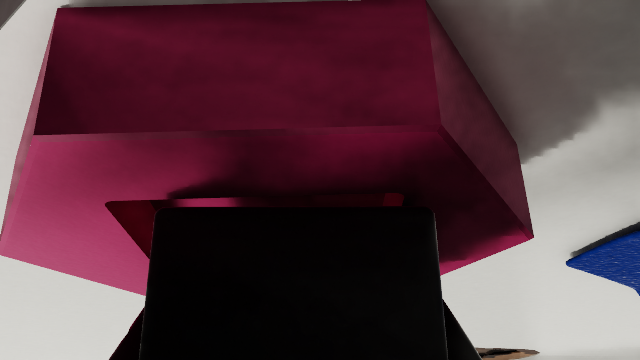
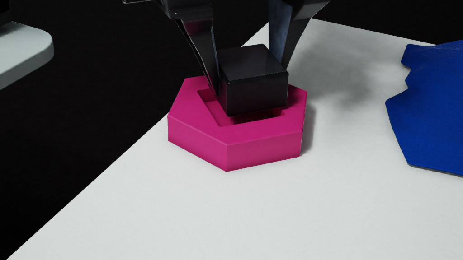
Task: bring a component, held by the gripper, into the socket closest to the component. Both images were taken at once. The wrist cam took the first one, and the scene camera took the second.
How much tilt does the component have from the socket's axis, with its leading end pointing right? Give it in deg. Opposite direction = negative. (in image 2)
+1

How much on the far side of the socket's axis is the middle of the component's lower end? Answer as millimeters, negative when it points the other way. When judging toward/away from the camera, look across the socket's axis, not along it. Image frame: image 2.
+7.1

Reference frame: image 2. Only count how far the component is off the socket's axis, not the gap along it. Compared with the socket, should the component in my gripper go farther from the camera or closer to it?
It should go closer to the camera.

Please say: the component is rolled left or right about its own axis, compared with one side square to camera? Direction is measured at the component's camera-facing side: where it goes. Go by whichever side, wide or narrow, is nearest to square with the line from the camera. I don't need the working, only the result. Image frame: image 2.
right

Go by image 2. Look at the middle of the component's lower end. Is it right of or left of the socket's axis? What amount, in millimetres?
right, 4.4 mm

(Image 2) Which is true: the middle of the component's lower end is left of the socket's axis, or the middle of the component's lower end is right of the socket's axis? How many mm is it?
right, 4.4 mm

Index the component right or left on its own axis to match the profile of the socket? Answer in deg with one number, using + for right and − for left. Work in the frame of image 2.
+1

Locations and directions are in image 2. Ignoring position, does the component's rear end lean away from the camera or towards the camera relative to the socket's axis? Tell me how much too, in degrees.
towards, 1°
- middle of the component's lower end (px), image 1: (297, 248)
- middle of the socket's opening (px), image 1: (266, 247)
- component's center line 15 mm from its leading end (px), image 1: (297, 321)
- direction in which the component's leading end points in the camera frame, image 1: [-0.01, -0.91, 0.41]
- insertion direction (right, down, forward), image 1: [-0.03, -0.91, 0.42]
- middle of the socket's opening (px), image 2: (240, 102)
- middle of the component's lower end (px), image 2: (246, 95)
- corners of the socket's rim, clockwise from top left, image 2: (196, 90), (258, 80), (286, 115), (219, 127)
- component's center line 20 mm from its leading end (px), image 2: (246, 73)
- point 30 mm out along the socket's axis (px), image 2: (241, 68)
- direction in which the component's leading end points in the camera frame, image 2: [-0.01, 0.82, 0.58]
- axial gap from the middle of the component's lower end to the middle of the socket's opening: 2.0 mm
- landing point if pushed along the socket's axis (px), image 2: (245, 98)
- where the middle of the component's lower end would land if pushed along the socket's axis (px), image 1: (297, 239)

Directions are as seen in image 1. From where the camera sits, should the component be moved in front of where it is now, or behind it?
behind

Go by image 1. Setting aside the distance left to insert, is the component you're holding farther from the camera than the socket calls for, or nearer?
Nearer
